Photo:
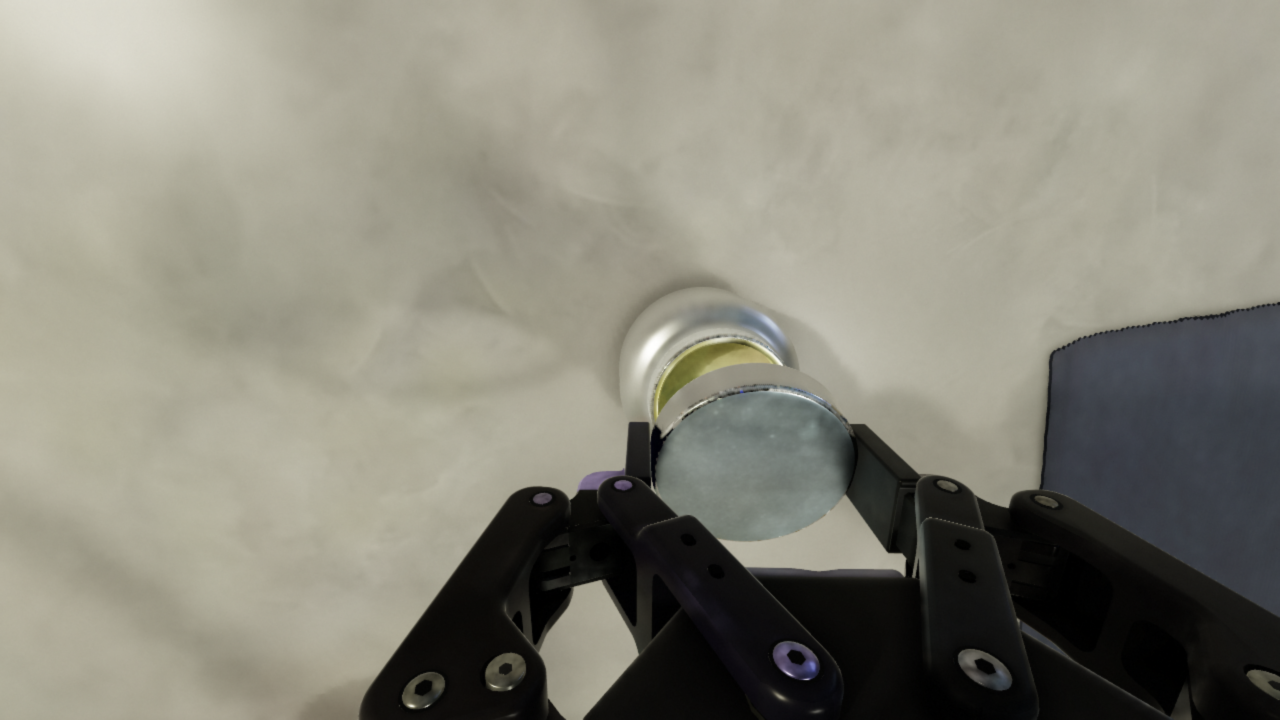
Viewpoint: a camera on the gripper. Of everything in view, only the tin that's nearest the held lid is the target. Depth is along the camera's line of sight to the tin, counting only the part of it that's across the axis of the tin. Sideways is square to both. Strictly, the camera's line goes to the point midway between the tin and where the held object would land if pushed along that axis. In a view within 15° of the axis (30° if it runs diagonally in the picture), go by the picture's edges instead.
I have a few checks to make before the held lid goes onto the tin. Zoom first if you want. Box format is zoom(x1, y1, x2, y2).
zoom(520, 250, 840, 570)
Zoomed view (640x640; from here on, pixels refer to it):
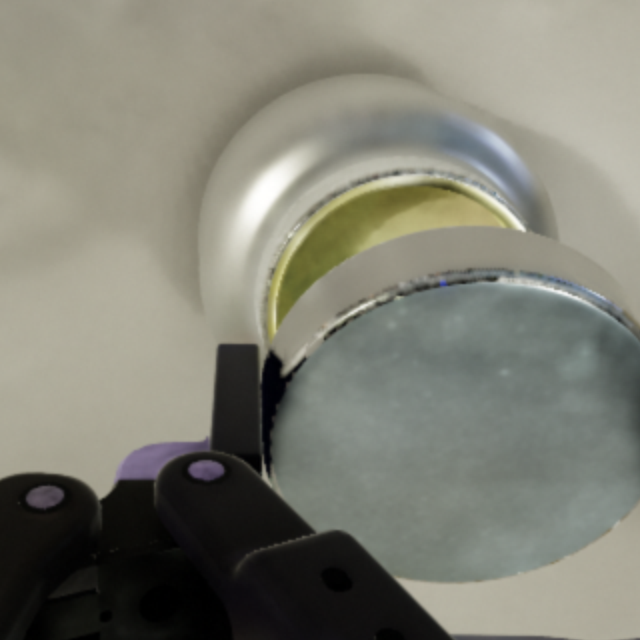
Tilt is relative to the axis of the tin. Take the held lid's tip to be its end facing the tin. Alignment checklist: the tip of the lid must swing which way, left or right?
left
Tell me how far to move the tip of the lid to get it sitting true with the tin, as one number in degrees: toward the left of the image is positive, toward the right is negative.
11°
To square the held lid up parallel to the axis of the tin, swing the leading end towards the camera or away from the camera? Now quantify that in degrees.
10 deg away
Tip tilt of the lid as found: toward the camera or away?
As found, the tip is tilted 10° toward the camera.
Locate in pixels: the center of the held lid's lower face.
(452, 390)
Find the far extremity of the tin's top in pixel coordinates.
(476, 424)
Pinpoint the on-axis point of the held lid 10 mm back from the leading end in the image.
(463, 431)
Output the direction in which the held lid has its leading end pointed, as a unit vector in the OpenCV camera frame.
[0.02, -0.49, 0.87]
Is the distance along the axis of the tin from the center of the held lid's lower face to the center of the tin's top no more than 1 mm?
No
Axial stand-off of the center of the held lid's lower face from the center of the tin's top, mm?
35.6 mm
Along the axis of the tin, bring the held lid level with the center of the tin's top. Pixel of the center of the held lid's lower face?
(405, 312)
